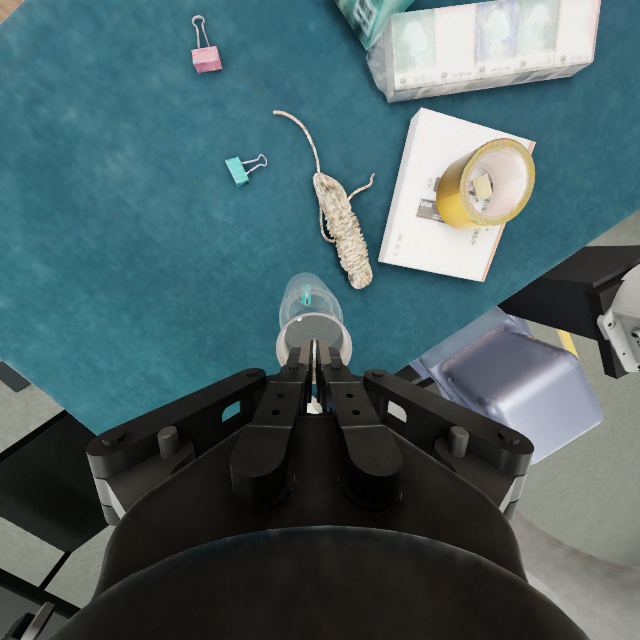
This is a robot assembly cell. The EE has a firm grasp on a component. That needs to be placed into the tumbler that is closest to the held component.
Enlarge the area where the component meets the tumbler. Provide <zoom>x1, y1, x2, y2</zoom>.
<zoom>250, 240, 390, 380</zoom>
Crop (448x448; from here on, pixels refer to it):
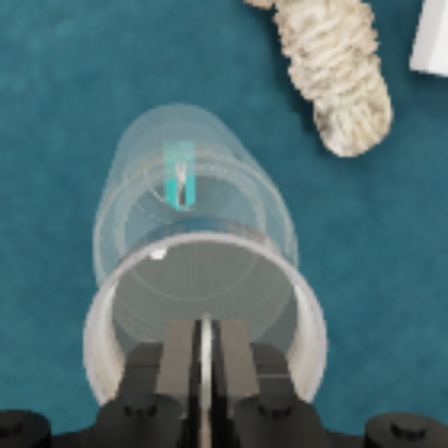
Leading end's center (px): [205, 315]
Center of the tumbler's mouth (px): [197, 264]
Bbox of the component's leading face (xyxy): [103, 215, 307, 408]
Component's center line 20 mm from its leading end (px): [205, 347]
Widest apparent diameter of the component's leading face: 204 px
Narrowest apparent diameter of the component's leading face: 192 px
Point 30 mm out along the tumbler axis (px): [204, 296]
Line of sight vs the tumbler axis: 16.5 deg
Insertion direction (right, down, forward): [-0.09, -0.27, 0.96]
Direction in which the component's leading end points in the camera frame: [-0.03, -0.26, 0.96]

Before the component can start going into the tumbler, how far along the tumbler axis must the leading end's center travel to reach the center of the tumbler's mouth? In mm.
Hard to tell from this far: about 48 to 72 mm. A closer look would help.
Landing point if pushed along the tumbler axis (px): [193, 253]

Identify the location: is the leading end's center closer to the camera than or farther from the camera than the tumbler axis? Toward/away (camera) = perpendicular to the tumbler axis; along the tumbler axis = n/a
Closer

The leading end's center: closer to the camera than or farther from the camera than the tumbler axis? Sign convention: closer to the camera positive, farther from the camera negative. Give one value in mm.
4
